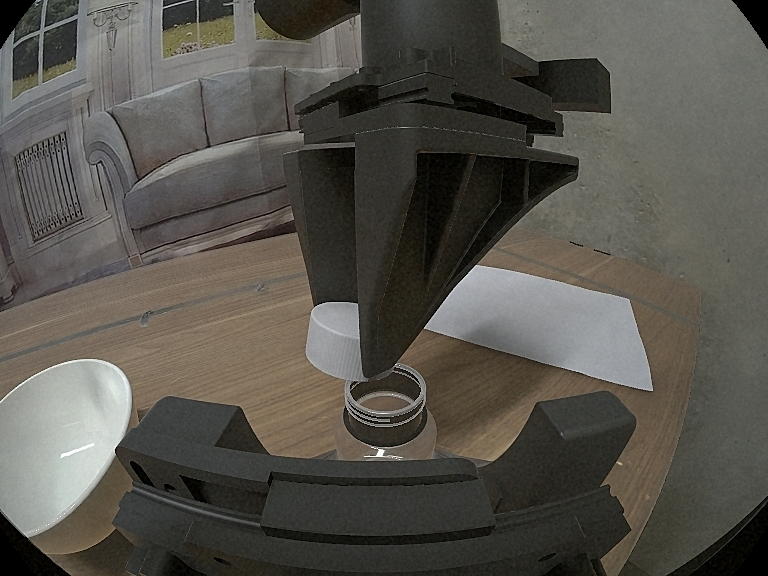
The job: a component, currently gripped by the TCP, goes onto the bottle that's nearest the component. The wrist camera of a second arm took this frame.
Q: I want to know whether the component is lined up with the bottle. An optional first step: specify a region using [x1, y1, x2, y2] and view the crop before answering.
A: [260, 220, 480, 440]
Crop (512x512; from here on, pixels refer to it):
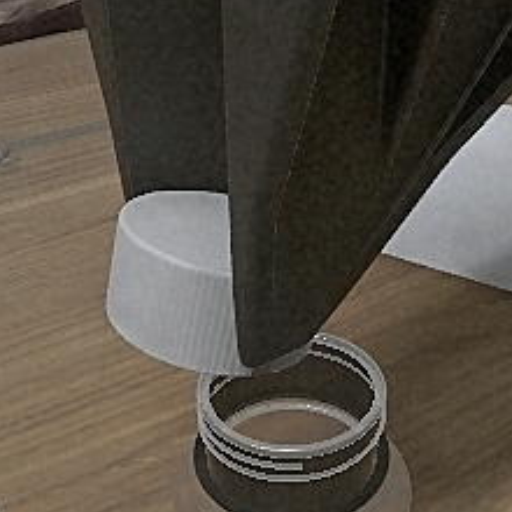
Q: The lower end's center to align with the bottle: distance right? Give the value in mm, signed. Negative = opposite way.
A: 13.9
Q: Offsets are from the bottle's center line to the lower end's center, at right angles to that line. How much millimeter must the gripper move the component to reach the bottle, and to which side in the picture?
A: 13.9 mm to the right
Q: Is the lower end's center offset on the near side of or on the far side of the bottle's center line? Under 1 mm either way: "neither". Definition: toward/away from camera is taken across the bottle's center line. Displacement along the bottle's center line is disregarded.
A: Far side
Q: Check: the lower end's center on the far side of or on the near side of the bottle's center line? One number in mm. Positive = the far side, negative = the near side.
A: 9.0
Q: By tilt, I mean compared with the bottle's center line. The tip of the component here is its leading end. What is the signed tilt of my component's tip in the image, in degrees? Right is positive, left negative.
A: -13°
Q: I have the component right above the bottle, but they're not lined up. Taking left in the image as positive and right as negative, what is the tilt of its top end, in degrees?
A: -13°
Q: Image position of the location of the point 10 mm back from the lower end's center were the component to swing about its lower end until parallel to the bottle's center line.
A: [204, 276]
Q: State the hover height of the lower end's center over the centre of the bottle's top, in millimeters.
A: 7.1
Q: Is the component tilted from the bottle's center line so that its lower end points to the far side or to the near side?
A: Near side
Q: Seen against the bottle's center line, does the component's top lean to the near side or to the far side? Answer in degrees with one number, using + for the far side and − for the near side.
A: 8
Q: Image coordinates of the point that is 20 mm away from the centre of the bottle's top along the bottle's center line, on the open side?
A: [290, 288]
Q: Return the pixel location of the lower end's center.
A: [208, 323]
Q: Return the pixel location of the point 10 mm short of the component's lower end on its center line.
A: [218, 273]
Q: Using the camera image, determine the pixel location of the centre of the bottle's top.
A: [291, 383]
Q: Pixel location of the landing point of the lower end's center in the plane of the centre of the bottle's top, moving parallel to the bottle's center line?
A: [211, 354]
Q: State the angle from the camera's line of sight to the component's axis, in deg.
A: 61
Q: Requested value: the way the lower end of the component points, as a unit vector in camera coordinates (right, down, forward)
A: [-0.21, 0.94, 0.25]
